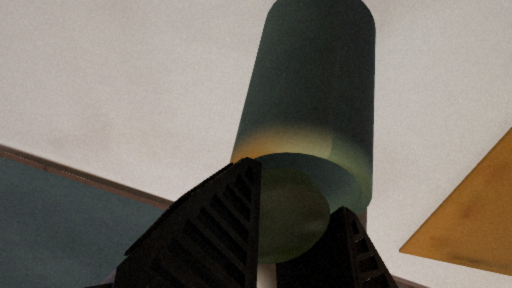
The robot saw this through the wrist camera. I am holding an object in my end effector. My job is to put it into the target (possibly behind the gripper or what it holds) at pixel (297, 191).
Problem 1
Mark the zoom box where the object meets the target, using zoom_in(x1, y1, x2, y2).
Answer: zoom_in(130, 18, 400, 288)
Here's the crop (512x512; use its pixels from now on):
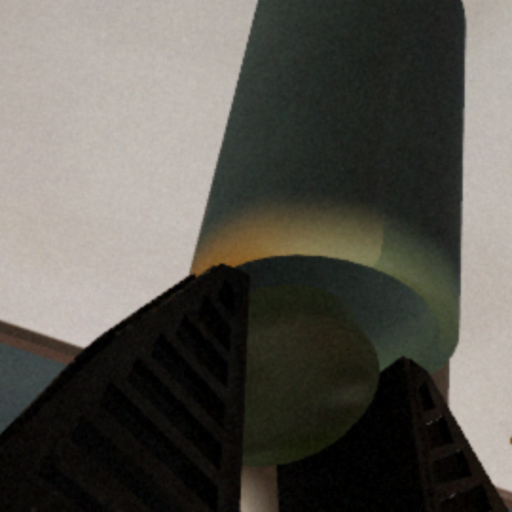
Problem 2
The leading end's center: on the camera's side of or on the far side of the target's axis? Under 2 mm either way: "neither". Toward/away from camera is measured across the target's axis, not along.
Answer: neither
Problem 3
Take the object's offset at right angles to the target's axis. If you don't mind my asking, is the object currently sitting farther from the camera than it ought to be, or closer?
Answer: closer
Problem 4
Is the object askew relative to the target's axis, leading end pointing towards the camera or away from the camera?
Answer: away
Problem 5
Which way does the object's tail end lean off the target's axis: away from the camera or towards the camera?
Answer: towards
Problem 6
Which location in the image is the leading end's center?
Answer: x=269, y=361
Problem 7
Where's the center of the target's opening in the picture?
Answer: x=317, y=328
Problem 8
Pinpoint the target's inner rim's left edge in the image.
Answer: x=199, y=309
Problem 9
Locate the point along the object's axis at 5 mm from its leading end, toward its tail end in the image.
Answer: x=279, y=387
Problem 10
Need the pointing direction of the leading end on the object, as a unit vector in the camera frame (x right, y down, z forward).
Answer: [-0.24, -0.56, 0.79]
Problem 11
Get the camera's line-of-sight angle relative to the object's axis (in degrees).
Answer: 45°
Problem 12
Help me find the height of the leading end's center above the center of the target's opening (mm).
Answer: 7.2 mm
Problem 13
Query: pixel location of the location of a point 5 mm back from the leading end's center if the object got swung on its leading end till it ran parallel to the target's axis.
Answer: x=263, y=395
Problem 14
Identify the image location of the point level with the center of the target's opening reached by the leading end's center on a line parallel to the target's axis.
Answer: x=277, y=316
